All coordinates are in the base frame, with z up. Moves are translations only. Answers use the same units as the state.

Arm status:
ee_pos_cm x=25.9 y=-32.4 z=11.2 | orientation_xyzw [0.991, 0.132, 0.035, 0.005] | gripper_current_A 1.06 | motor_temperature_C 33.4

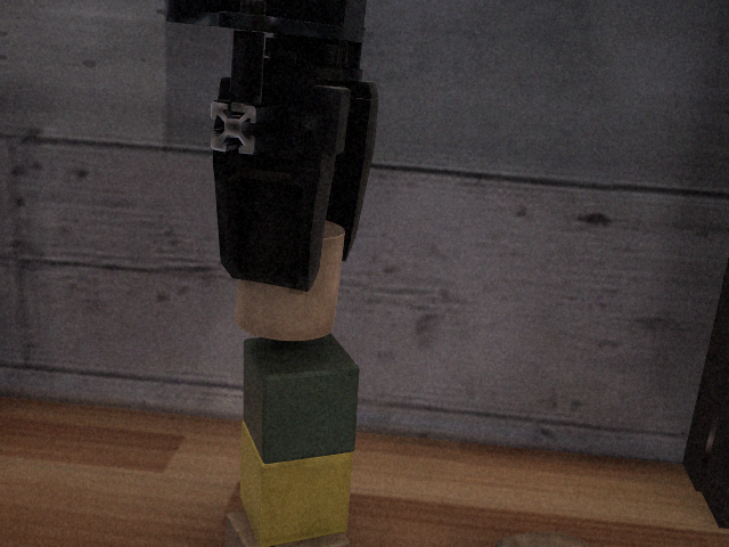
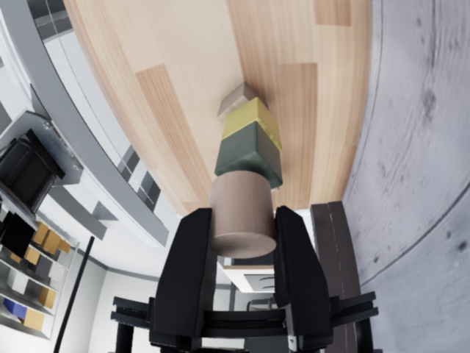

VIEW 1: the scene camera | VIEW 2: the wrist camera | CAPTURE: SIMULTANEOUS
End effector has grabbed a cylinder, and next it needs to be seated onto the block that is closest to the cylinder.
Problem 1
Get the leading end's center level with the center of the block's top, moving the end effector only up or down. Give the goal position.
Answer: x=25.9 y=-32.4 z=10.2
